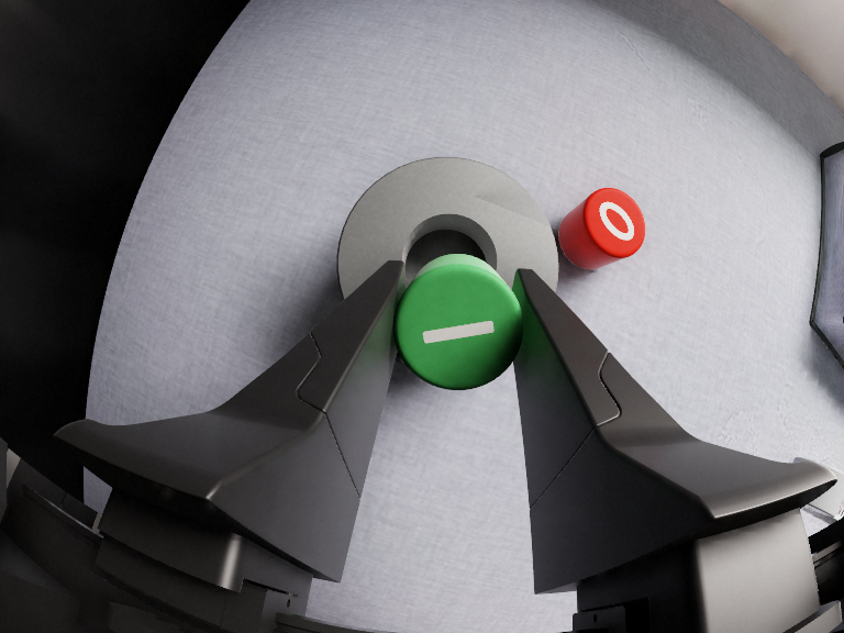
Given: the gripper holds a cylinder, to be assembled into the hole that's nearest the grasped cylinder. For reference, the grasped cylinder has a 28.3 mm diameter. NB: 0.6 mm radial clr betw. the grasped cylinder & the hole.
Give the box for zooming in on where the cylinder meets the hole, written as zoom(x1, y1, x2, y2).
zoom(290, 140, 560, 410)
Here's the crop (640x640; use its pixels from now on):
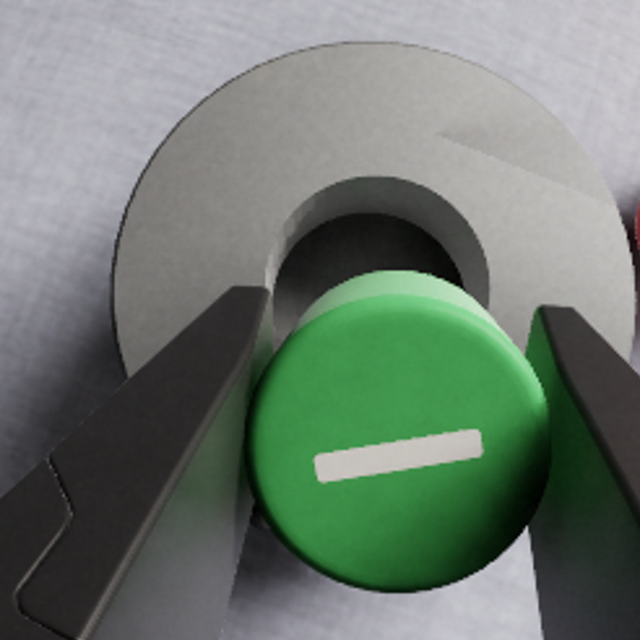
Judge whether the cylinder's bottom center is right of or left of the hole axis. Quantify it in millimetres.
right, 1.4 mm
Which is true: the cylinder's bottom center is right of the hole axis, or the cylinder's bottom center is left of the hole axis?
right
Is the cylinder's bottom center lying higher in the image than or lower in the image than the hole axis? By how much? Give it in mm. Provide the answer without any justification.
lower, 14.1 mm
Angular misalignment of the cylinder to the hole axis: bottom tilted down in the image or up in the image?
up
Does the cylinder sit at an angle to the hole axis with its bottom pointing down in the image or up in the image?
up
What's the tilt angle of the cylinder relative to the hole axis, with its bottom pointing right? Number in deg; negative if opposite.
5.0
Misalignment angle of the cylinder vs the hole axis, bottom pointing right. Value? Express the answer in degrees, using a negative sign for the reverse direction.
5.0
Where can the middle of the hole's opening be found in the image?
(378, 282)
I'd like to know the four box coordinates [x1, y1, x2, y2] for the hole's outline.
[265, 175, 489, 395]
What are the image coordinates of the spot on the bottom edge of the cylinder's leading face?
(395, 497)
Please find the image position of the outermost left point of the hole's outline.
(265, 282)
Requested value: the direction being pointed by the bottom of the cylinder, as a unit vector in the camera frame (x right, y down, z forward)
[0.08, -0.25, 0.97]
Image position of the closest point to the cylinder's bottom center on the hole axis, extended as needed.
(382, 272)
